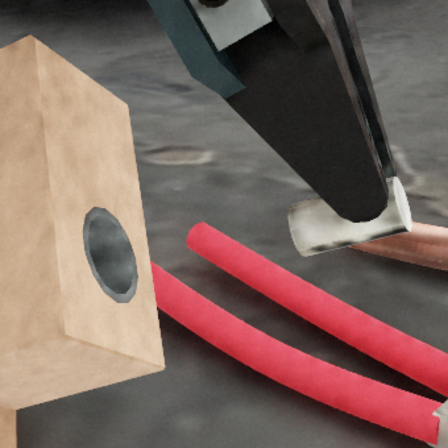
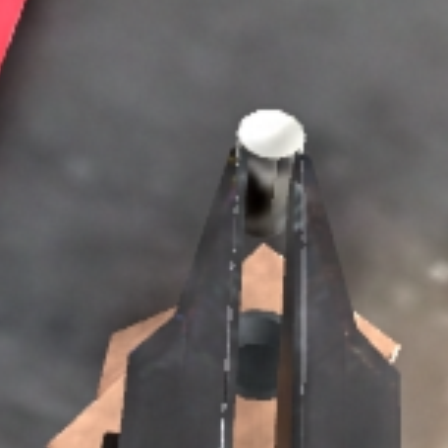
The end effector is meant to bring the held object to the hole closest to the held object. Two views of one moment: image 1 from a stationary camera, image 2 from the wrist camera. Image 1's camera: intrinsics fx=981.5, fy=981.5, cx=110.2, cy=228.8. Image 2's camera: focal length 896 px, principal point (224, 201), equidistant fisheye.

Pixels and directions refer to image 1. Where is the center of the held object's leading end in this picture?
(298, 230)
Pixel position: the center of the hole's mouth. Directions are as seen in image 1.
(111, 254)
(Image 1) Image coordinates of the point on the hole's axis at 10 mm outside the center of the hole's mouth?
(159, 238)
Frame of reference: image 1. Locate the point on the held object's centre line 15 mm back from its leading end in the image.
(386, 208)
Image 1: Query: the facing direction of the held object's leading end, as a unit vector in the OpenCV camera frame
[-0.86, 0.24, 0.46]
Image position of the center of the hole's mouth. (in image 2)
(259, 353)
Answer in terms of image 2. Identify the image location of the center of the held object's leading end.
(261, 213)
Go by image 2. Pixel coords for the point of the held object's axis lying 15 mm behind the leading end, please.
(269, 146)
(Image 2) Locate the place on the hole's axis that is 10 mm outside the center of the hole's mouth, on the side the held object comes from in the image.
(262, 327)
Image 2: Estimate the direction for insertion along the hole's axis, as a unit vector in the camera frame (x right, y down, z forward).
[-0.03, 0.59, 0.81]
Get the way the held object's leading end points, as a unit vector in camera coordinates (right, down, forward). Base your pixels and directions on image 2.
[-0.05, 0.63, 0.78]
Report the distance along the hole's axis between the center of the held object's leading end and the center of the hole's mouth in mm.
33 mm
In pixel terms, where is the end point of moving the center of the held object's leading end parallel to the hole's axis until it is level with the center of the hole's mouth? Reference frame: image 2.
(249, 318)
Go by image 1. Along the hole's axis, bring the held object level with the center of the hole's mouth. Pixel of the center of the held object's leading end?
(131, 284)
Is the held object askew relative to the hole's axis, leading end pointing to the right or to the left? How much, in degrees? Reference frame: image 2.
left, 1°
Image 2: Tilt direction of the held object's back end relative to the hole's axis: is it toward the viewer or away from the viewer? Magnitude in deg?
away, 3°
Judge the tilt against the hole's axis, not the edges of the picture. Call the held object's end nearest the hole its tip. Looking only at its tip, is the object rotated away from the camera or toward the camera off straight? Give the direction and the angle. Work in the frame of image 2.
Toward the camera, 3°
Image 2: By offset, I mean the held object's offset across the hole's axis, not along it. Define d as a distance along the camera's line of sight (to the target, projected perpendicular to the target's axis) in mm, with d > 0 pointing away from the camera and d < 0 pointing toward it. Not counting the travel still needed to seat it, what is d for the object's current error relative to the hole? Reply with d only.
7
